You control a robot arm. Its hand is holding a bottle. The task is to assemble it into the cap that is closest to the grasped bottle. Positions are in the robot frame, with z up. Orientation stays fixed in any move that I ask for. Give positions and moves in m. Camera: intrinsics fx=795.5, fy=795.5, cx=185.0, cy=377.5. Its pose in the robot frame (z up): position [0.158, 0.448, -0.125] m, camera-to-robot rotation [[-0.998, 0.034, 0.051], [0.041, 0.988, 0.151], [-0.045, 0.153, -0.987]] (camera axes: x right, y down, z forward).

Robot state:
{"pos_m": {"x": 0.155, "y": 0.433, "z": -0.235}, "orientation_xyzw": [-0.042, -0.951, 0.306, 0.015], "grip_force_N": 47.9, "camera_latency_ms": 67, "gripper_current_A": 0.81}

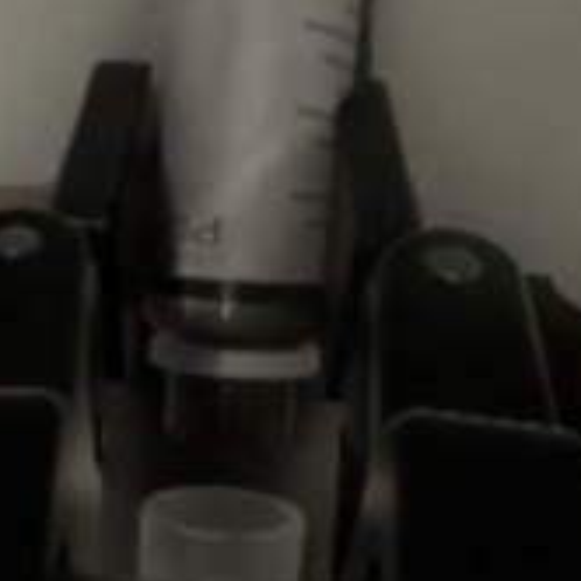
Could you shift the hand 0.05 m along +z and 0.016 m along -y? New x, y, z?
{"x": 0.155, "y": 0.417, "z": -0.185}
